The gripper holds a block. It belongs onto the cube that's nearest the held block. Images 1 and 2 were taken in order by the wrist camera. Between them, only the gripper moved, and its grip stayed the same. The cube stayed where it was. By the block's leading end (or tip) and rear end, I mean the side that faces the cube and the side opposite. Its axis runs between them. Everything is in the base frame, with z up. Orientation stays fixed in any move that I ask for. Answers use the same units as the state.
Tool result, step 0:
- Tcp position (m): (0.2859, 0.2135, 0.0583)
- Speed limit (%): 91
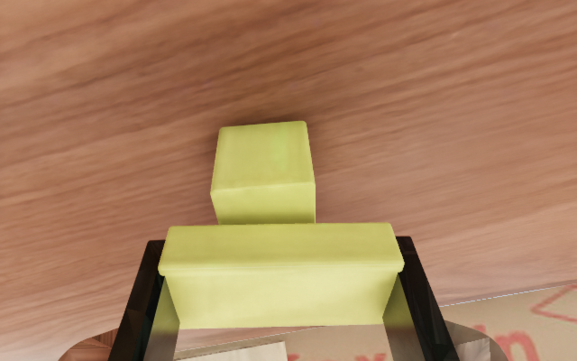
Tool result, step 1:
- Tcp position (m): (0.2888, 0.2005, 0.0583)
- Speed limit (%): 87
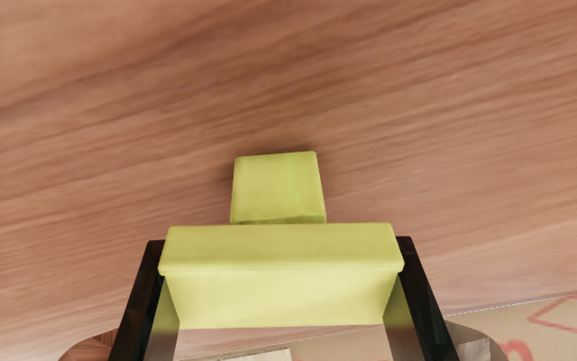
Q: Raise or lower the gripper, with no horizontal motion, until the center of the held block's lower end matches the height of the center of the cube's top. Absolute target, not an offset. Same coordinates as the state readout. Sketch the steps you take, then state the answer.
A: Now at (0.2888, 0.2005, 0.0583)
Move by (0.0000, 0.0000, -0.0066)
x: 0.2888 + 0.0000 = 0.2888
y: 0.2005 + 0.0000 = 0.2005
z: 0.0583 - 0.0066 = 0.0517
Answer: (0.2888, 0.2005, 0.0517)

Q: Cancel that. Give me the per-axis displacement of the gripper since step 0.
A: (0.0029, -0.0130, 0.0000)
